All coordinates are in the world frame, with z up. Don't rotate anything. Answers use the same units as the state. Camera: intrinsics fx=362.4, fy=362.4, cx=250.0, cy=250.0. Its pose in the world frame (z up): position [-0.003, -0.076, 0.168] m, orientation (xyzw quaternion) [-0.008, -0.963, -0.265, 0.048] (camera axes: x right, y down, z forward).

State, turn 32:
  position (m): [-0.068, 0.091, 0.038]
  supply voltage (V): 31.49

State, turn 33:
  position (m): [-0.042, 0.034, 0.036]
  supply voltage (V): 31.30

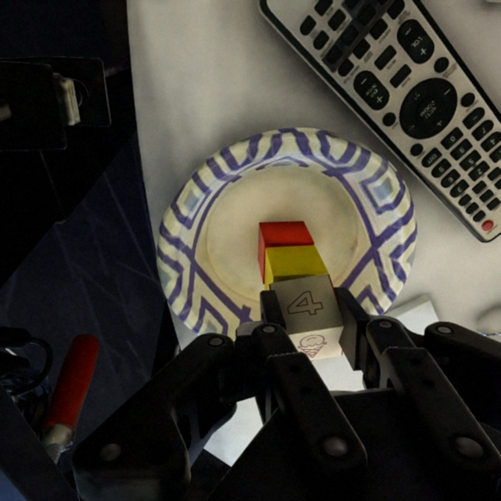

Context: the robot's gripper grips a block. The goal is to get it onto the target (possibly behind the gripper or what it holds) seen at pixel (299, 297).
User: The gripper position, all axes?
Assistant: [-0.042, 0.034, 0.036]
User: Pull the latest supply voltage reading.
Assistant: 31.30 V
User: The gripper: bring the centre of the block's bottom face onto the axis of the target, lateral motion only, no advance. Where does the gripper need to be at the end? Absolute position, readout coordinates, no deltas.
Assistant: [-0.044, 0.040, 0.036]
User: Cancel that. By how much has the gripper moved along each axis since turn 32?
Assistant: [0.026, -0.057, -0.002]
